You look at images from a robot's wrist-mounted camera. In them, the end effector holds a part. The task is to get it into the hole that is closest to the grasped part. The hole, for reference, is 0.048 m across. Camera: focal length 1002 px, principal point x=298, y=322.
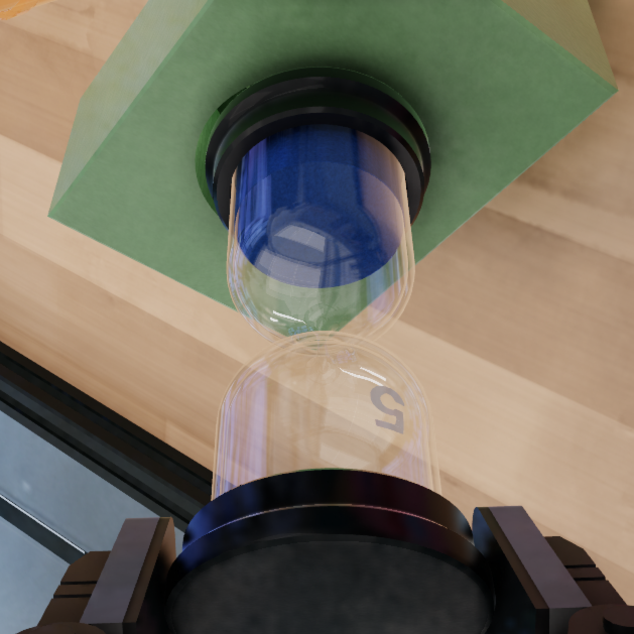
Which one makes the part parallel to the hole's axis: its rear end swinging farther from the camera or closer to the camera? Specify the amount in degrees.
0°
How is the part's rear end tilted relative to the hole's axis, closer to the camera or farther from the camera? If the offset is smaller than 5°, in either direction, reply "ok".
ok
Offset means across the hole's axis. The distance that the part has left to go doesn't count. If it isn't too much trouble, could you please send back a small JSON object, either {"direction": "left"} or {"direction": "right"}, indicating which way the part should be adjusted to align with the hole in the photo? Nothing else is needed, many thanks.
{"direction": "left"}
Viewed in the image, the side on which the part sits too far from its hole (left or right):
Right
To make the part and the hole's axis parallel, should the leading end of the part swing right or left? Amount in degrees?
right, 1°
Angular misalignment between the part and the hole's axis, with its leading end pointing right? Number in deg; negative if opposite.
-1
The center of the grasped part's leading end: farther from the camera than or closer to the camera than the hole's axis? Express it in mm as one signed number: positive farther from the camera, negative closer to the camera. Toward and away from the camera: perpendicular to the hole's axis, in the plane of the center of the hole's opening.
-7
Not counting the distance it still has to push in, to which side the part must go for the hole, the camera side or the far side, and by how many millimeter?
To the far side, 7 mm.
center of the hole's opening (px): x=306, y=169
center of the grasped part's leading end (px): x=317, y=160
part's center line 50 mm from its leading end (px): x=322, y=341
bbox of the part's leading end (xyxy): [206, 64, 428, 241]
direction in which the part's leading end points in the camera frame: [0.00, -0.74, 0.67]
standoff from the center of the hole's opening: 5 mm
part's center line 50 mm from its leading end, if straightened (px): x=317, y=340
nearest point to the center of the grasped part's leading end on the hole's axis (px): x=306, y=184
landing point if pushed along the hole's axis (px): x=317, y=144
